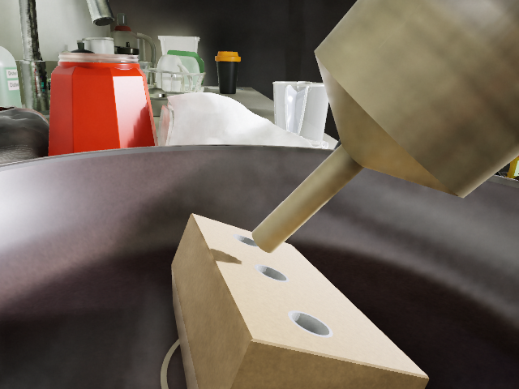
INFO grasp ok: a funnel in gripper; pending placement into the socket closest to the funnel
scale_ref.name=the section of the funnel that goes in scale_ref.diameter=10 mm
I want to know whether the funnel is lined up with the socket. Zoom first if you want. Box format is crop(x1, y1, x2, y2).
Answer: crop(150, 100, 350, 300)
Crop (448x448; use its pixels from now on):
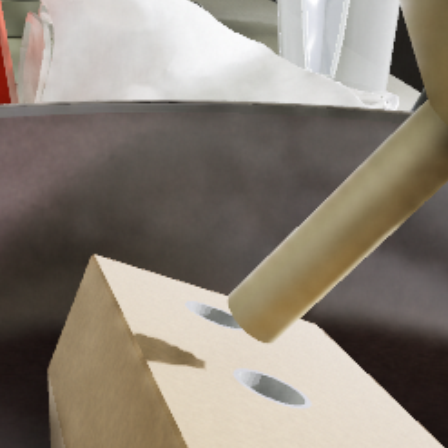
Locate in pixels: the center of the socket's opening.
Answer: (272, 388)
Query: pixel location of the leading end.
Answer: (252, 317)
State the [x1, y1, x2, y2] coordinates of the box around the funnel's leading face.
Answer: [227, 291, 277, 343]
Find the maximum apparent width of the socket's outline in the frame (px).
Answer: 72
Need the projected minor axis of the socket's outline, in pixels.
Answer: 20
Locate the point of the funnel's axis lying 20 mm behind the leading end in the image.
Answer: (341, 232)
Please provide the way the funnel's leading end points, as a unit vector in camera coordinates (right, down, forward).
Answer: [-0.64, 0.66, 0.39]
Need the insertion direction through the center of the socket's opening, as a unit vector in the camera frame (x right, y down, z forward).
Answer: [-0.37, 0.92, 0.11]
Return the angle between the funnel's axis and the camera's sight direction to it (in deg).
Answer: 62.9
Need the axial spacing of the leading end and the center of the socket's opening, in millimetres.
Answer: 8.9
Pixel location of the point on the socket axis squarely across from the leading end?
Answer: (293, 335)
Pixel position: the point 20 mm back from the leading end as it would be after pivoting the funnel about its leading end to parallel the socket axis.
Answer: (301, 197)
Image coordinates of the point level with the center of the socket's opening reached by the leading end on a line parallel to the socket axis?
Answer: (231, 369)
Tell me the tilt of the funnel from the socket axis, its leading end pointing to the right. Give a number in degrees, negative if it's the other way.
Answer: -21.7
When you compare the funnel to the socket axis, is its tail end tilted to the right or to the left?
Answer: Right
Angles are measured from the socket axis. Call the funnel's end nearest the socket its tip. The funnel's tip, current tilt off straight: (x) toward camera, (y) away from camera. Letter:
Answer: y
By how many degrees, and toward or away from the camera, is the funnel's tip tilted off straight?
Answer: 16.4 degrees, away from the camera.
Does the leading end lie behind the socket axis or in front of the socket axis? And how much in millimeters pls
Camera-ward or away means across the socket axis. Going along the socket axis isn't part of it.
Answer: 0.7 mm behind
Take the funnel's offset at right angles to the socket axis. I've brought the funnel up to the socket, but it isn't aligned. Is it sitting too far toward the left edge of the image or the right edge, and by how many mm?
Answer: The left edge, 6.9 mm
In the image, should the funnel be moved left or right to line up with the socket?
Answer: Right
